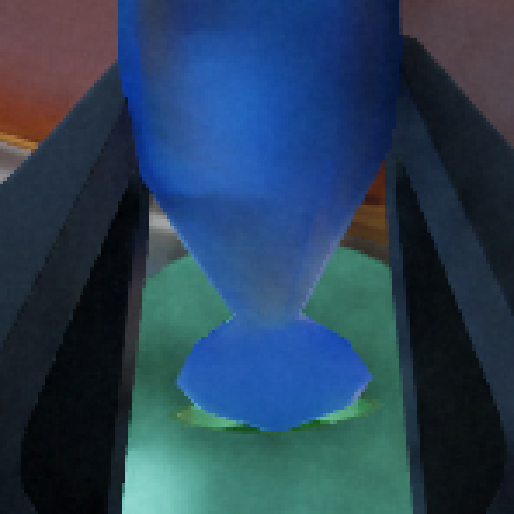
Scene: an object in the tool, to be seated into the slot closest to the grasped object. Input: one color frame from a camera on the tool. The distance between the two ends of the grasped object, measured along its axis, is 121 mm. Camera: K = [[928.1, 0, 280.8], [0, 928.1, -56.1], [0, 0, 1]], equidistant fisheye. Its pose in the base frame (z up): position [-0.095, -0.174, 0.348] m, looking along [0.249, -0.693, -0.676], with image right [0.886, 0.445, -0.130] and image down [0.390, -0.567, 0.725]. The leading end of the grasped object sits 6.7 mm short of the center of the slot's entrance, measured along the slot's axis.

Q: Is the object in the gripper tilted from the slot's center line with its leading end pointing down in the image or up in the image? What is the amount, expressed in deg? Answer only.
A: 9° down
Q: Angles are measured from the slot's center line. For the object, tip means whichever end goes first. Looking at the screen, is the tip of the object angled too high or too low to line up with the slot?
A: Too low
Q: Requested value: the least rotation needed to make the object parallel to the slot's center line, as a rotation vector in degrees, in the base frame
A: [8, 4, -1]
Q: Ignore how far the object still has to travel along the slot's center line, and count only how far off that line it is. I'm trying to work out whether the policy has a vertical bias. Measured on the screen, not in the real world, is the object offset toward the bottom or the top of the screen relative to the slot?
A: Bottom
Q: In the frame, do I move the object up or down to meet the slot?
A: up
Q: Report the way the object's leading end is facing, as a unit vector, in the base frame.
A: [0.47, -0.87, 0.15]
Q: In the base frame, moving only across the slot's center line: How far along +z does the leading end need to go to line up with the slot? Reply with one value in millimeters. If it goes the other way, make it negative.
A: -4
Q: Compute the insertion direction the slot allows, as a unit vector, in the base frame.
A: [0.47, -0.88, 0.00]
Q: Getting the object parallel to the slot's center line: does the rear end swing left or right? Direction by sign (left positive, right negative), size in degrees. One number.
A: 0
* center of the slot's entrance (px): [275, 413]
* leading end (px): [276, 423]
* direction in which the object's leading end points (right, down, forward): [0.01, 0.79, 0.62]
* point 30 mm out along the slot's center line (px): [270, 370]
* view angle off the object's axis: 22°
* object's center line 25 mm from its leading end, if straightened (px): [272, 388]
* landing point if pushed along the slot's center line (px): [277, 431]
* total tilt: 9°
